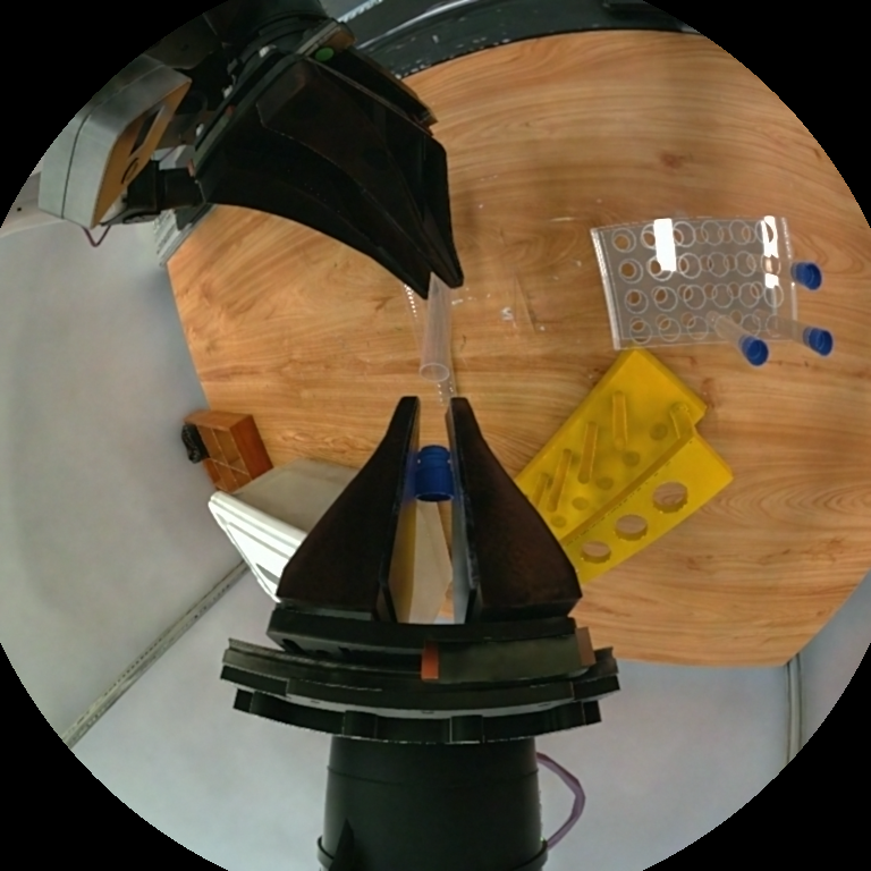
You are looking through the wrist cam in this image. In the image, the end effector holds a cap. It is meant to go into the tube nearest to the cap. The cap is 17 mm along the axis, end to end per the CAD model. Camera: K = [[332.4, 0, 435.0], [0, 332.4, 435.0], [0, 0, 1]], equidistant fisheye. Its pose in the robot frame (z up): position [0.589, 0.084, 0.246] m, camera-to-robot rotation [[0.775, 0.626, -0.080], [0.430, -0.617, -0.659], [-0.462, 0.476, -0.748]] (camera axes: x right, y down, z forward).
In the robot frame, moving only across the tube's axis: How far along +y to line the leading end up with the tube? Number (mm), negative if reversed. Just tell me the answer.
-5
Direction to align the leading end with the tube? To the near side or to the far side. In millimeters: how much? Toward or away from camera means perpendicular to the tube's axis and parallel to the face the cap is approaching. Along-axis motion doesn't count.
4 mm to the far side
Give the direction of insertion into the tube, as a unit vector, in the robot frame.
[-0.55, 0.30, -0.78]
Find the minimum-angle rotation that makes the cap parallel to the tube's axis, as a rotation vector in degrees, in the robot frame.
[0, -4, -2]
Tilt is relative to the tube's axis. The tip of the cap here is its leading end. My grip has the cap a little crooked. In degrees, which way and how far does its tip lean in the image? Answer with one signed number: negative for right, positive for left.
4°
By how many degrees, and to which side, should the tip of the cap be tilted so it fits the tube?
4° to the right
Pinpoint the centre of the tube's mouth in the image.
(434, 373)
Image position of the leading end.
(433, 449)
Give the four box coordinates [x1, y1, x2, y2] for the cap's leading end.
[417, 443, 449, 455]
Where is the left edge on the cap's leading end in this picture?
(417, 449)
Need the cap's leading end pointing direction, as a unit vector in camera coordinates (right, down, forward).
[-0.01, -0.91, 0.42]
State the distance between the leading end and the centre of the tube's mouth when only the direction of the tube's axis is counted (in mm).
35
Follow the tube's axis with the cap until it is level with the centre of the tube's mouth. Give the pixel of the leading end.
(439, 366)
